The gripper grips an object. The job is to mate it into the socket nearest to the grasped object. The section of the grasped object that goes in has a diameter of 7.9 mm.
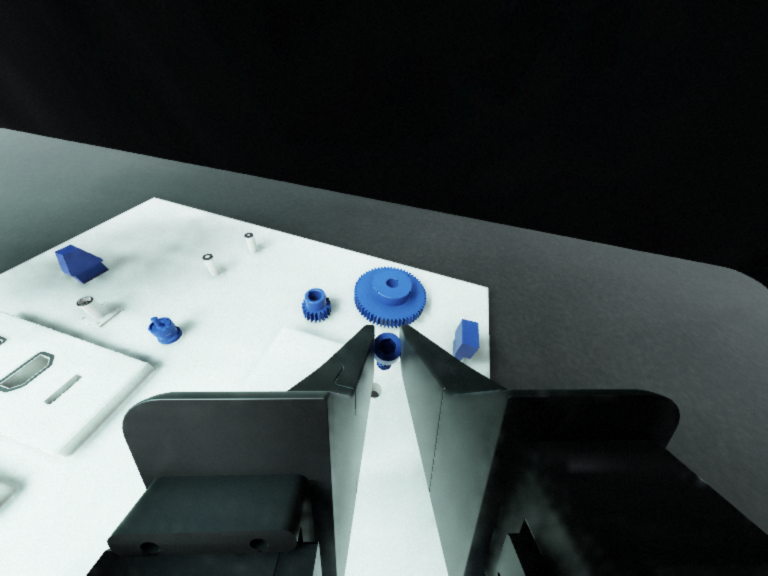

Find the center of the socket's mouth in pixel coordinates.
(374, 389)
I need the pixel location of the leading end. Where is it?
(384, 362)
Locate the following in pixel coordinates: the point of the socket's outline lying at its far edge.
(376, 382)
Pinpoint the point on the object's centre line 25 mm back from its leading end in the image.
(387, 348)
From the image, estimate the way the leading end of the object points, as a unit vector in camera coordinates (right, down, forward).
[-0.05, 0.50, 0.86]
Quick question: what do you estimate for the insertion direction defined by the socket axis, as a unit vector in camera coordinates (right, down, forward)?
[-0.11, 0.67, 0.74]
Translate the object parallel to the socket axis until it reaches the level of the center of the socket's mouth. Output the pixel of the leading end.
(378, 387)
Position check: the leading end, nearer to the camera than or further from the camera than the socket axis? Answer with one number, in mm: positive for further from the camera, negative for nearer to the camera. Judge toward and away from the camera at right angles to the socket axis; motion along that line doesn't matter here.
2.0
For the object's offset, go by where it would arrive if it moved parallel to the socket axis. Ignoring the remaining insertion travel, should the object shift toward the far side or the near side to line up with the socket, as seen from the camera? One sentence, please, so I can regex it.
It should shift toward the near side.
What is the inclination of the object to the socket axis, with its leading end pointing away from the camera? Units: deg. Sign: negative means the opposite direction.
13
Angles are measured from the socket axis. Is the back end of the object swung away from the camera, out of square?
No
